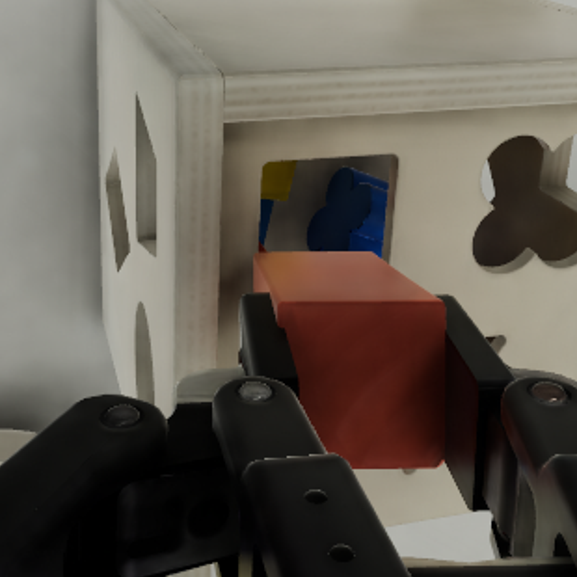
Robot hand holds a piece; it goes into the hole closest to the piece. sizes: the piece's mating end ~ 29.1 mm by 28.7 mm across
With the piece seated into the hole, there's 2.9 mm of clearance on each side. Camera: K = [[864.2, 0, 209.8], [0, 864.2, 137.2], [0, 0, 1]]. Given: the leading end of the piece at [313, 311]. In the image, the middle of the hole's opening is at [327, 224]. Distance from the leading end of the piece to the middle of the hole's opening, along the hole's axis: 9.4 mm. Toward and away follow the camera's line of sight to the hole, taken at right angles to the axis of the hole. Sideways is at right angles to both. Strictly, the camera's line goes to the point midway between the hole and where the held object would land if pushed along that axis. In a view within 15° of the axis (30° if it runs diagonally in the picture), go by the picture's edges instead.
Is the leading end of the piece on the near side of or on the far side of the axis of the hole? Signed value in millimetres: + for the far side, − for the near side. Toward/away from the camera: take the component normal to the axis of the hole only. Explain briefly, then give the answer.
Leading end at [313, 311], hole at [327, 224]
Gap along the axis ≈ 9.4 mm
Pushed straight in, it lands at [300, 292]
Its miss has a component of 36.3 px to the far side
Scale that way ≈ 3.44 px/mm
Offset = 36.3 / 3.44 = 10.6 mm
Answer: 10.6
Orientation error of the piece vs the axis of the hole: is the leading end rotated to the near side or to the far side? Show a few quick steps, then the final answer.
If it were straight, the piece would be seen about 36° from end-on
It's seen about 14° from end-on
Its tail end leans 36 - 14 = 22° to the near side, so its leading end points to the far side
Answer: Far side
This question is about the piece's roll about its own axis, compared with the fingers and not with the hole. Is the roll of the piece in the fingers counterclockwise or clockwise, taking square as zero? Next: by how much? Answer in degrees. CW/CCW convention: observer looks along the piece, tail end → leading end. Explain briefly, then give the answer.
Across its leading end, its midline runs from [253, 312] to [373, 310]
Square in the fingers, that would run from [253, 311] to [373, 311]
So it's rolled about 1° counterclockwise
Answer: Counterclockwise, 1°
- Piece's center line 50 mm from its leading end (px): [351, 369]
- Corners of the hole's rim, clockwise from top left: [262, 162], [399, 153], [387, 282], [256, 295]
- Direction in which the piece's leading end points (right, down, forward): [-0.02, -0.01, 1.00]
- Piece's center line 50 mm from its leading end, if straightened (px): [407, 444]
